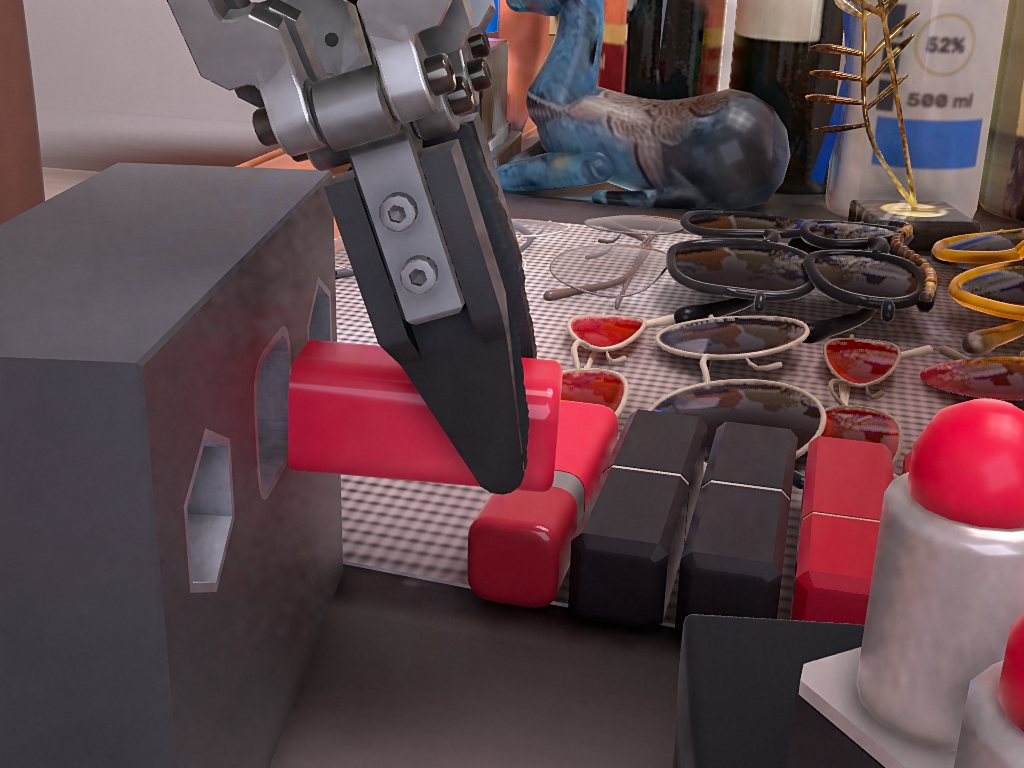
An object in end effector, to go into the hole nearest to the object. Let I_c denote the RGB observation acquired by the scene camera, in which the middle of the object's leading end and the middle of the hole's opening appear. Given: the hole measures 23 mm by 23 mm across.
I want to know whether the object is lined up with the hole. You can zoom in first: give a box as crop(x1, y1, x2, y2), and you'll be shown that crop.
crop(100, 220, 640, 760)
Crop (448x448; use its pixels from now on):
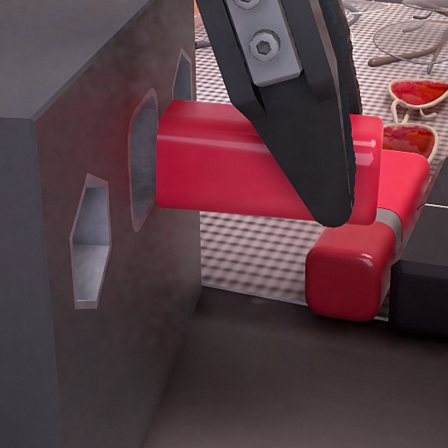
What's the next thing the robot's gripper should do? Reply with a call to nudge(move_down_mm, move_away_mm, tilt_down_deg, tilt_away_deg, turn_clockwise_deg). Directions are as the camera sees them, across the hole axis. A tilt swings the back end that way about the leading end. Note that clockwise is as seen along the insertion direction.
nudge(1.5, -8.6, -2, -1, -2)
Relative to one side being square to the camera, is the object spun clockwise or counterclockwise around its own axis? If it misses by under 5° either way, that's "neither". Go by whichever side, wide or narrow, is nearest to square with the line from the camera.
counterclockwise
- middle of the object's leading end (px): (167, 152)
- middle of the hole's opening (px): (145, 158)
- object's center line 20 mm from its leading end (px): (259, 160)
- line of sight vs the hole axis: 77°
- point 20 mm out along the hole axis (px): (241, 162)
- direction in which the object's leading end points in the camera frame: [-1.00, -0.09, 0.04]
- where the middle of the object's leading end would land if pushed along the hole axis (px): (154, 151)
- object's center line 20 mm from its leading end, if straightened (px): (259, 156)
